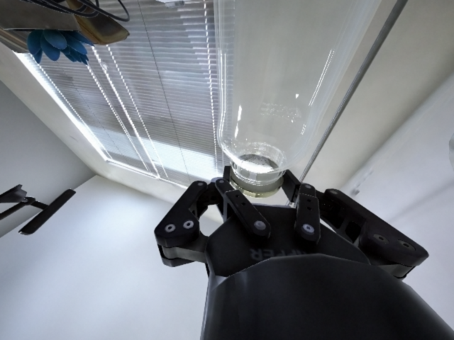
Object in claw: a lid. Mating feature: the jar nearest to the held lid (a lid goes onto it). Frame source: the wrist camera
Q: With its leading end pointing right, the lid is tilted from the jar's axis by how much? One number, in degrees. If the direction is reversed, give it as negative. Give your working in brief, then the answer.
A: Leading end at [256, 170]
10 mm back along its center line: [254, 176]
If it were straight, that would be at [254, 176]
The difference has a component of 0.6 px left
At about 0.8 px/mm, that's 0.6 / 0.8 = 0.7 mm
Its tail end leans asin(0.7 / 10) = 4° that way, so its leading end points right
So: 4

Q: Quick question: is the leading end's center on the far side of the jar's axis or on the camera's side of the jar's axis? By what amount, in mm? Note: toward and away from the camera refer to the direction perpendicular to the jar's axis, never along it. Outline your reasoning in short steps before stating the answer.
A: Leading end at [256, 170], jar at [256, 166]
Gap along the axis ≈ 6.1 mm
Pushed straight on, it lands at [256, 167]
Its miss has a component of 0.1 px towards the camera
Scale that way ≈ 0.56 px/mm
Offset = 0.1 / 0.56 = 0.2 mm
So: camera's side, 0.2 mm

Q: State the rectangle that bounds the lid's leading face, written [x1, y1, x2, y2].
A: [228, 153, 284, 193]

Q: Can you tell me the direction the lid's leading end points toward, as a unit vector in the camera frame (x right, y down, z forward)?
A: [0.07, -0.70, -0.71]
